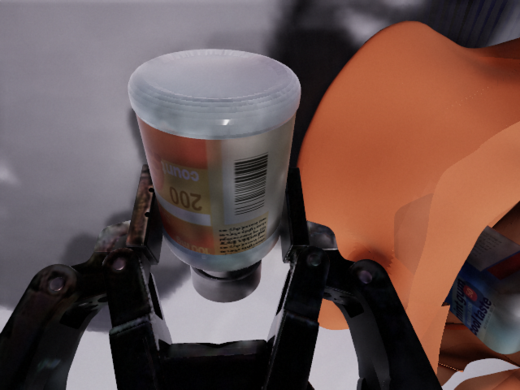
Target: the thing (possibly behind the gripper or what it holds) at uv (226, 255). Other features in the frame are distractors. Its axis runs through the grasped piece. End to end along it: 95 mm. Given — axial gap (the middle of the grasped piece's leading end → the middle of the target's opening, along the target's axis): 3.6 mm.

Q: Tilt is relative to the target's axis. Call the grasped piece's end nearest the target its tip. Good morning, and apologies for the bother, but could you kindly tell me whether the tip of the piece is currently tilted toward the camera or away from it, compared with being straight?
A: Away

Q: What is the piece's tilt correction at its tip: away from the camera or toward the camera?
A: The tip needs 11° toward the camera.

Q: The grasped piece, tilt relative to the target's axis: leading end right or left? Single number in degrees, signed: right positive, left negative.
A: 0

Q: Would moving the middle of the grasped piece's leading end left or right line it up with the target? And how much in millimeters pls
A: right, 0.6 mm

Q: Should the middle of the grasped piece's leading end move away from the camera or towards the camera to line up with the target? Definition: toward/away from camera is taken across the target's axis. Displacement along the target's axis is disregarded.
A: away

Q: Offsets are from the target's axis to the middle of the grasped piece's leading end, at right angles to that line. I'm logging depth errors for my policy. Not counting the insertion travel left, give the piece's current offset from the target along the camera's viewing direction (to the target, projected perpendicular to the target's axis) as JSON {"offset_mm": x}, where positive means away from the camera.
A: {"offset_mm": -2.1}

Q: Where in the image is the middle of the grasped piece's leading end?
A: (225, 252)

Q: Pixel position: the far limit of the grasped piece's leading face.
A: (224, 231)

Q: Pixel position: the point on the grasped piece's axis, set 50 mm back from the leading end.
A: (221, 178)

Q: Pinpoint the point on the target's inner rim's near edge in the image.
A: (227, 279)

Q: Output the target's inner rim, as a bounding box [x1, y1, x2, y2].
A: [192, 235, 258, 279]

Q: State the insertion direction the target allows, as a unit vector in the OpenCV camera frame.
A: [-0.03, 0.87, 0.50]

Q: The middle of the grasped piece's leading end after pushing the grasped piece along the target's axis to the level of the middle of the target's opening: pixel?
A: (225, 257)

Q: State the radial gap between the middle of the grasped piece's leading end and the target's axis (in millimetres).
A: 2.2 mm
